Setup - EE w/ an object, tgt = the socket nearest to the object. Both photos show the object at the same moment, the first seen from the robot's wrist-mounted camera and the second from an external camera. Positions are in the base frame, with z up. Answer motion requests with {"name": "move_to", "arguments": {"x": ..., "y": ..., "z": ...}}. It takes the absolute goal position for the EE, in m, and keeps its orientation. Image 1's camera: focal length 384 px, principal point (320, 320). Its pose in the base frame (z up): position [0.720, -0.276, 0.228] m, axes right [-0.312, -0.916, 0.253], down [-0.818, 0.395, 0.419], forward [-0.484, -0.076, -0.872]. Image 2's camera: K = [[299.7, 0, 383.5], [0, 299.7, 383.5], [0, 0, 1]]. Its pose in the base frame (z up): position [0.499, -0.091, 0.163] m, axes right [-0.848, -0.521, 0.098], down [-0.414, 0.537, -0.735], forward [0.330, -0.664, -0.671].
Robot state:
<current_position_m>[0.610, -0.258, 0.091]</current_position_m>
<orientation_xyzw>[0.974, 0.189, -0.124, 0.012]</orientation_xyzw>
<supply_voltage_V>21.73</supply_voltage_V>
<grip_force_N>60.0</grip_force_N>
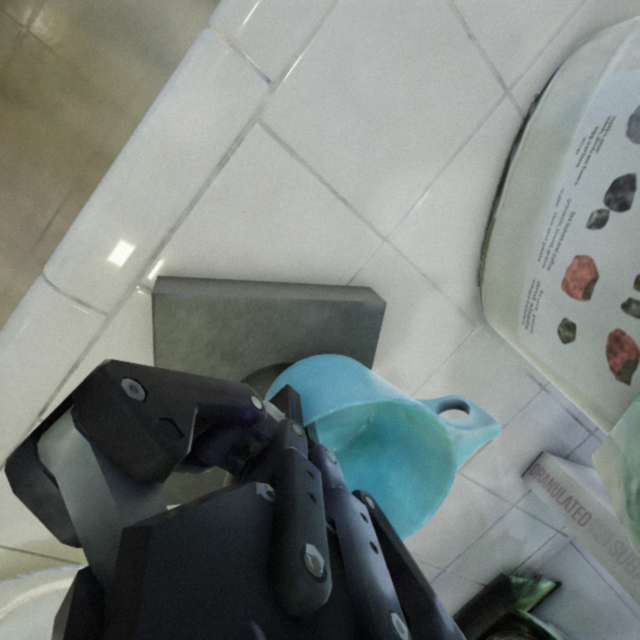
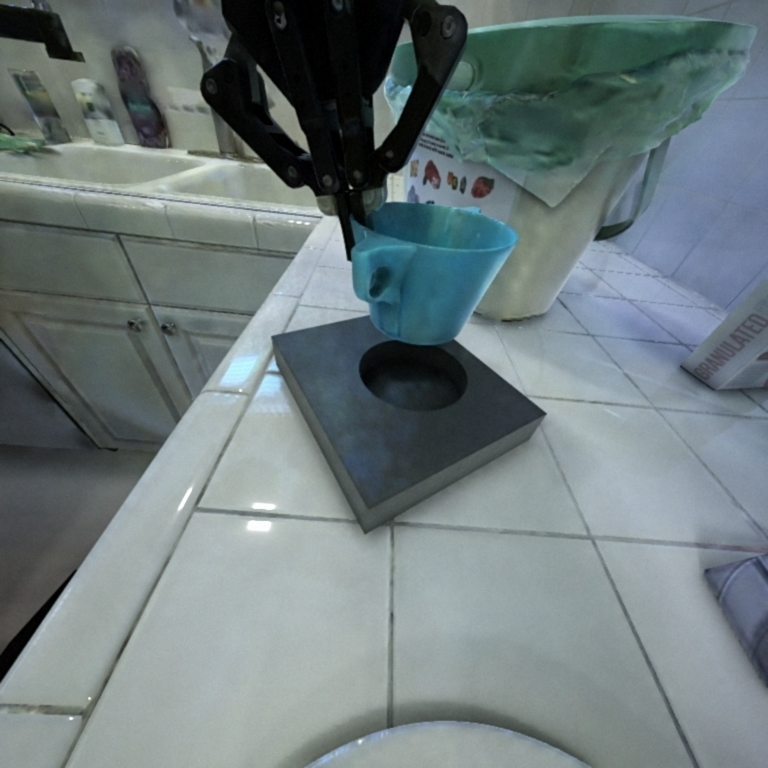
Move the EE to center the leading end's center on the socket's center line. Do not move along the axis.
{"name": "move_to", "arguments": {"x": 0.594, "y": -0.233, "z": 0.091}}
